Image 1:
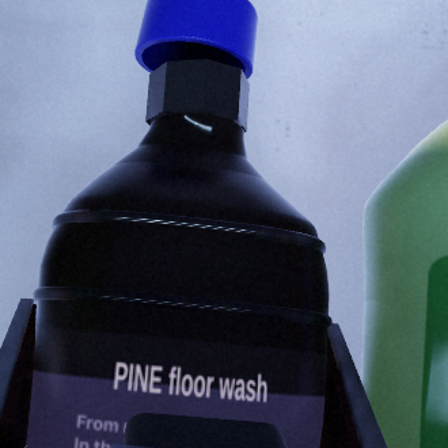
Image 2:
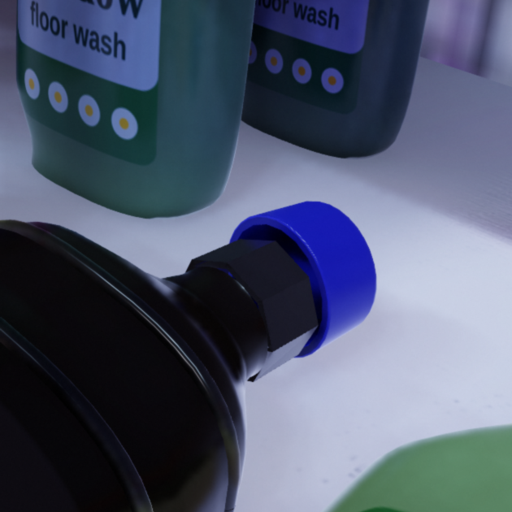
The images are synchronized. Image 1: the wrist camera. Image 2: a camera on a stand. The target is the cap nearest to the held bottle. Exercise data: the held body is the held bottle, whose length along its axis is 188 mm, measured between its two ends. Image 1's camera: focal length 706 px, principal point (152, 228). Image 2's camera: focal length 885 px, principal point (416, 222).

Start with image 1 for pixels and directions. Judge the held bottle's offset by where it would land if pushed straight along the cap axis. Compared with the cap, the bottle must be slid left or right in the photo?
Left
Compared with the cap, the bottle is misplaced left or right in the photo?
Right
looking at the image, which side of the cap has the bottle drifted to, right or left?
right
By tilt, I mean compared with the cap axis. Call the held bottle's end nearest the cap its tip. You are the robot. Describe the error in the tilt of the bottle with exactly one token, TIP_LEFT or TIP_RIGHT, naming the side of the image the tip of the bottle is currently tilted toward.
TIP_LEFT
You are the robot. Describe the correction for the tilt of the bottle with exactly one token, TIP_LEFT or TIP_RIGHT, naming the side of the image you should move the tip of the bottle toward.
TIP_RIGHT
